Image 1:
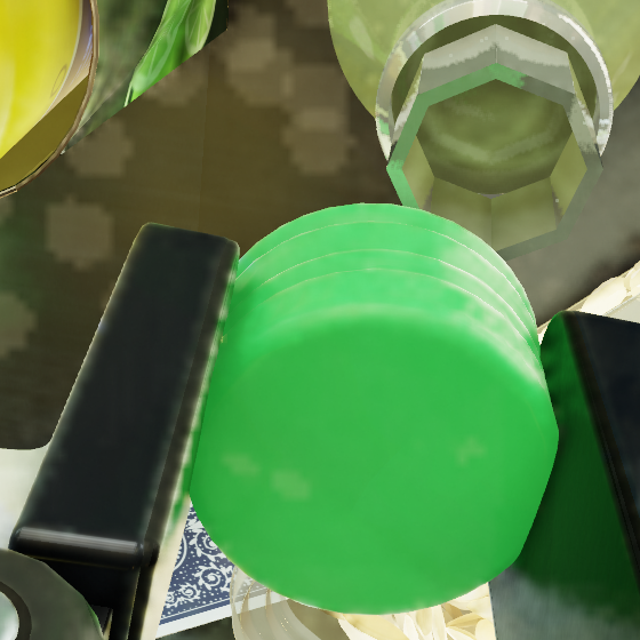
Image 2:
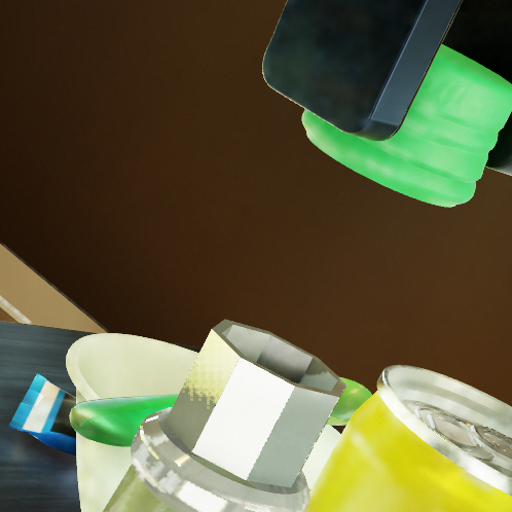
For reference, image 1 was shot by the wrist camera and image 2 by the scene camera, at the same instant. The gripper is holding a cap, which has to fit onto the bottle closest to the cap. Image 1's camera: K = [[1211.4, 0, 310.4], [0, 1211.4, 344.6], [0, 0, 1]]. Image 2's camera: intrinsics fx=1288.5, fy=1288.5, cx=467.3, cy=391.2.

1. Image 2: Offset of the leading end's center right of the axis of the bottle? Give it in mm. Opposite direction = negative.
+0.3

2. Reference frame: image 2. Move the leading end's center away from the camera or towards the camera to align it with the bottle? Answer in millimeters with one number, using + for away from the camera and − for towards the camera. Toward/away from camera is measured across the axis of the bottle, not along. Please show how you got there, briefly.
Image 2: leading end at [382, 168], bottle at [281, 357]
Image 1: leading end at [370, 345], bottle at [493, 168]
Let g be the gap along the axis, d the offset away from image 2's camera, and s the offset to the right in image 2
s ≈ 0.3 mm
In image 2 it looks 29.8 mm out along the axis: 0.97 g + 0.26 d = 29.8
In image 1 it looks -9.7 mm across the axis (right is positive): -0.91 d - 0.42 s = -9.7
Solving: g = 27.9 mm, d = 10.5 mm
So: -10.5

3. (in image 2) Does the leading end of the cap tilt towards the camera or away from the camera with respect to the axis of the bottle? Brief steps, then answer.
If it were straight, the cap would be seen about 85° from end-on
It's seen about 80° from end-on
Its rear end leans 85 - 80 = 5° towards the camera, so its leading end points away from the camera
So: away

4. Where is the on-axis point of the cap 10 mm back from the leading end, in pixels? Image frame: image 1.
[370, 413]

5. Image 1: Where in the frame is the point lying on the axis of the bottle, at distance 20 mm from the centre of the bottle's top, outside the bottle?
[493, 254]

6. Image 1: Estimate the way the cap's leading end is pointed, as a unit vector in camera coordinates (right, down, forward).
[0.05, -0.49, 0.87]

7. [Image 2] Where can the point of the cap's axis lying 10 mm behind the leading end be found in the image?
[412, 103]

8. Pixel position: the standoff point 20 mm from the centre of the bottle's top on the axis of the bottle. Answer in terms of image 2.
[348, 228]

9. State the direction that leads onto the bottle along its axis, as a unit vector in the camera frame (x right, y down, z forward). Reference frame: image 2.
[-0.48, 0.85, 0.21]

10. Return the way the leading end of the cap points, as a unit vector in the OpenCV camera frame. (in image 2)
[-0.44, 0.85, 0.29]

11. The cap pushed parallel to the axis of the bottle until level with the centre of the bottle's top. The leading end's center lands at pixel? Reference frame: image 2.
[292, 342]

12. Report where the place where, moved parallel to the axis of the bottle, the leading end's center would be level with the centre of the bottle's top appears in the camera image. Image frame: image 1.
[394, 210]

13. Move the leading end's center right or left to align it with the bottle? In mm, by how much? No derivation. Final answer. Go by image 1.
9.2 mm right

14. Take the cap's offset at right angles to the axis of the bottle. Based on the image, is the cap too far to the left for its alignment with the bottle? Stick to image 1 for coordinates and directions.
Yes
